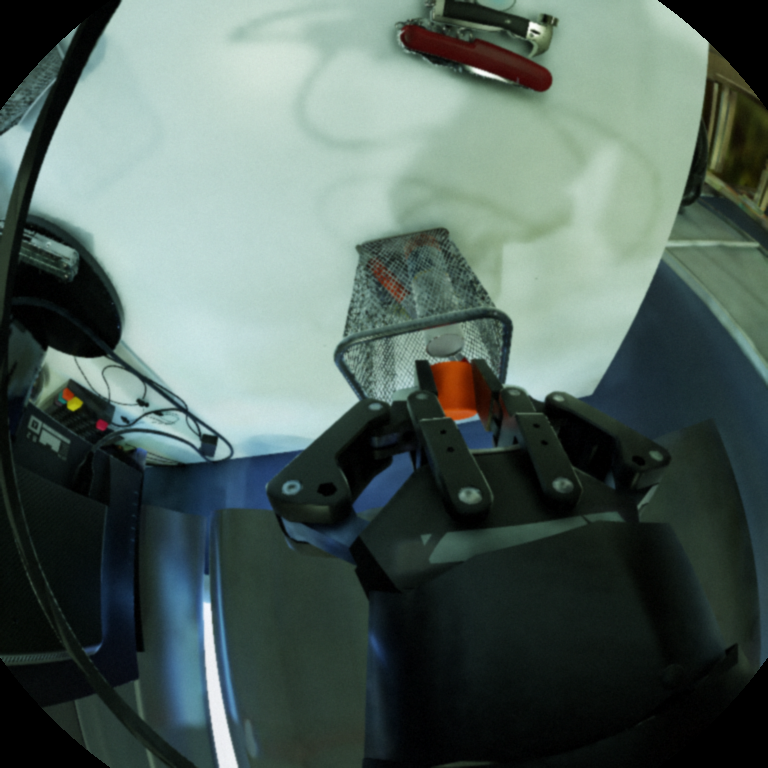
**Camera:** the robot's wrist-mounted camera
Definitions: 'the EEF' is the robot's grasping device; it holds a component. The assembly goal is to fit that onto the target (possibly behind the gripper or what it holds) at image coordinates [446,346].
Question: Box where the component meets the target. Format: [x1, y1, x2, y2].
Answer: [380, 320, 500, 440]
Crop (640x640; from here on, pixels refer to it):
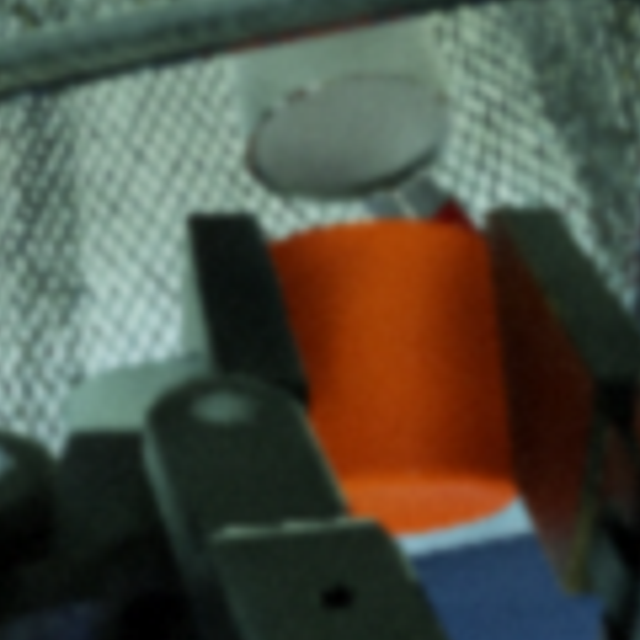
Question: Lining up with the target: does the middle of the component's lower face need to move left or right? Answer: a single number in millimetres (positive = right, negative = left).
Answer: +2.0
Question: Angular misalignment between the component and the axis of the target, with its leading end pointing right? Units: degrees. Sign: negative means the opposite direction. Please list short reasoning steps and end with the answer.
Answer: Leading end at [361, 269]
20 mm back along its center line: [380, 461]
If it were straight, that would be at [397, 444]
The difference has a component of 20.8 px left
At about 10.31 px/mm, that's 20.8 / 10.31 = 2.0 mm
Its rear end leans asin(2.0 / 20) = 6° that way, so its leading end points right
Answer: +6
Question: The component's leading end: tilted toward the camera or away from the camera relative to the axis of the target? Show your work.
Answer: If it were straight, the component would be seen about 58° from end-on
It's seen about 70° from end-on
Its rear end leans 70 - 58 = 12° away from the camera, so its leading end points toward the camera
Answer: Toward
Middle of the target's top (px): [352, 142]
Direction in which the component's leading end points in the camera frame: [-0.03, -0.95, 0.32]
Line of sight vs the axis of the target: 54°
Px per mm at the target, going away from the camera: 5.4
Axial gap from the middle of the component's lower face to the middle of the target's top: 17.9 mm
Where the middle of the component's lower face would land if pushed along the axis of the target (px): [330, 129]
